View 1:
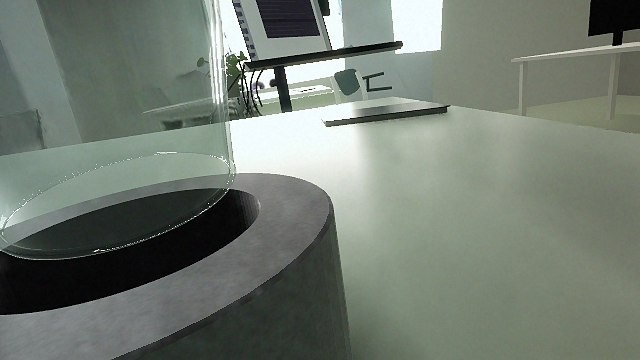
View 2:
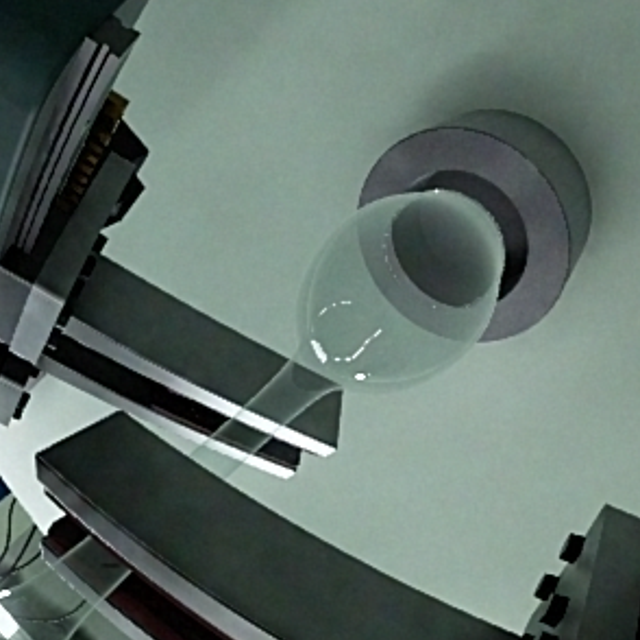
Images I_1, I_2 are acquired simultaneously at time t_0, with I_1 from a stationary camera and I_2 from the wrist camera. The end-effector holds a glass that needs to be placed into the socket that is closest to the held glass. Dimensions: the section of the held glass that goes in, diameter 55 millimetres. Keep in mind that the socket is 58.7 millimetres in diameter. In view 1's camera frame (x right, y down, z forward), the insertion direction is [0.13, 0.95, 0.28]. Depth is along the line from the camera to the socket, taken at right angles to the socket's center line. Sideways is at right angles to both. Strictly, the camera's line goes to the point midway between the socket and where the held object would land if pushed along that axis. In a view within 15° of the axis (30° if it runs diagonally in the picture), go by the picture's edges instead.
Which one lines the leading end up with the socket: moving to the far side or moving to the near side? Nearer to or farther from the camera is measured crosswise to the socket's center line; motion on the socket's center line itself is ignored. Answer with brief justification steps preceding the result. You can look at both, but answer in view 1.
View 1: leading end at (129, 192), socket at (132, 230)
View 2: leading end at (443, 251), socket at (457, 241)
Let g be the gap along the axis, d the offset away from view 1's camera, and s the offset to the right in view 1
s ≈ 1.7 mm
In view 1 it looks 8.5 mm out along the axis: 0.95 g + 0.3 d = 8.5
In view 2 it looks 6.8 mm out along the axis: 0.48 g + 0.84 d + 0.25 s = 6.8
Solving: g = 8.0 mm, d = 3.0 mm
Final answer: near side

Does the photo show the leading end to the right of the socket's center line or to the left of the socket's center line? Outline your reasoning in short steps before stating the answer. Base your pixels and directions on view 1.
Leading end at (129, 192), socket at (132, 230)
Gap along the axis ≈ 8.0 mm
Pushed straight in, it lands at (139, 224)
Its miss has a component of 8.5 px right
Scale that way ≈ 4.88 px/mm
Offset = 8.5 / 4.88 = 1.7 mm
Final answer: right

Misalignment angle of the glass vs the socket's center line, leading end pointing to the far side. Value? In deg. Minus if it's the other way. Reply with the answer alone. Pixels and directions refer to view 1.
10
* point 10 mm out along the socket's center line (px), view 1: (119, 188)
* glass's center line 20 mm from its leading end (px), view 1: (98, 107)
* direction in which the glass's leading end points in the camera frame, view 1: [0.09, 0.90, 0.44]
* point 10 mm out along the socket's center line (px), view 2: (448, 250)
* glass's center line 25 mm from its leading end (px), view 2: (424, 268)
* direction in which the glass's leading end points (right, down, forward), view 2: [0.27, -0.18, 0.95]
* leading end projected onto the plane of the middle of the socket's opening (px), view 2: (450, 245)
